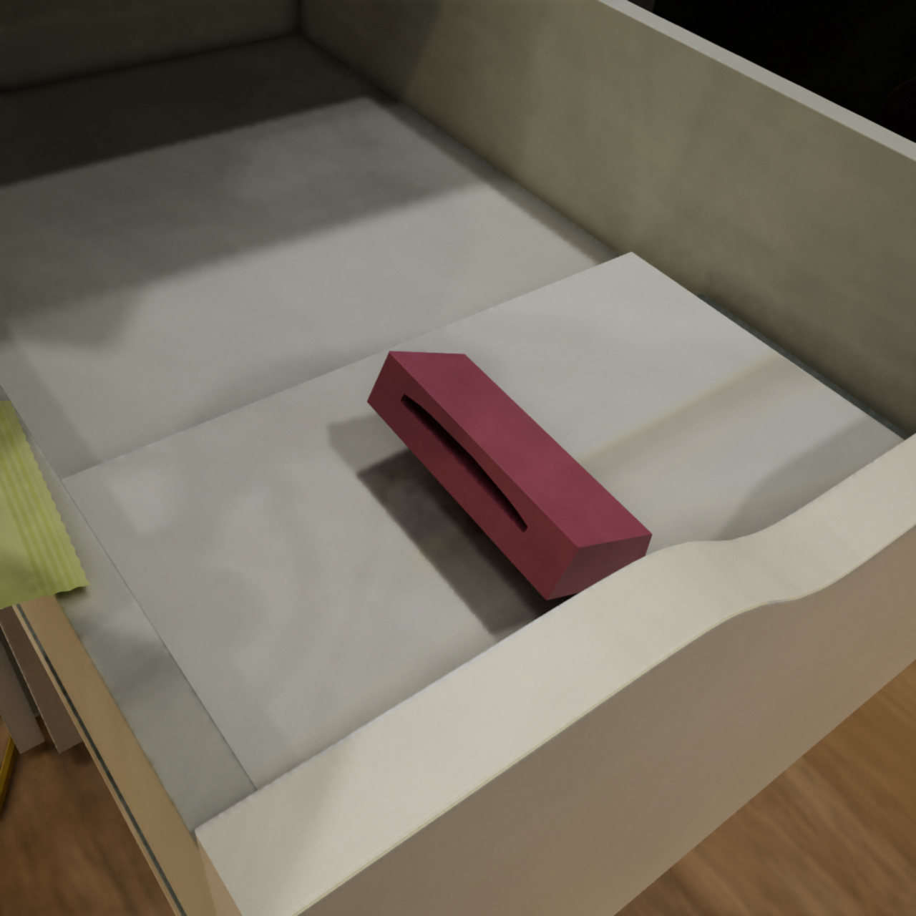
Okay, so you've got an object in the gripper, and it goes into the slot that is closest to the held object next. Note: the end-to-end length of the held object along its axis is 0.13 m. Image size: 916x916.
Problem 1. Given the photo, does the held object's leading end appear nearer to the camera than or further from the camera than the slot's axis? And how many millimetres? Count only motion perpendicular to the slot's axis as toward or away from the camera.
0.1 mm nearer
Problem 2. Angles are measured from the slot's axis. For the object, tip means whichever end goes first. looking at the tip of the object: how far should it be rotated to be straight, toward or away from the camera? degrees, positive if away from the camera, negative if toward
+11°
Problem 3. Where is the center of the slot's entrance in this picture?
[462, 456]
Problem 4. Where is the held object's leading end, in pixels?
[47, 483]
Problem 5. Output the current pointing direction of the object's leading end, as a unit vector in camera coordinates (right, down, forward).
[0.81, -0.17, 0.56]
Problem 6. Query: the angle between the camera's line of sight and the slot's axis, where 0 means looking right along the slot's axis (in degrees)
45
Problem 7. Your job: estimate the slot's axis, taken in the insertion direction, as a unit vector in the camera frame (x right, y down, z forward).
[0.71, -0.05, 0.71]
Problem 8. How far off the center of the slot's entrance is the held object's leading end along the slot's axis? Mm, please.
118.8 mm
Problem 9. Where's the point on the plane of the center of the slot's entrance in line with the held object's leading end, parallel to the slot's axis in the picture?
[462, 456]
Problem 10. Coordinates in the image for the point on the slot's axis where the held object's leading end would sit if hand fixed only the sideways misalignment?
[47, 484]
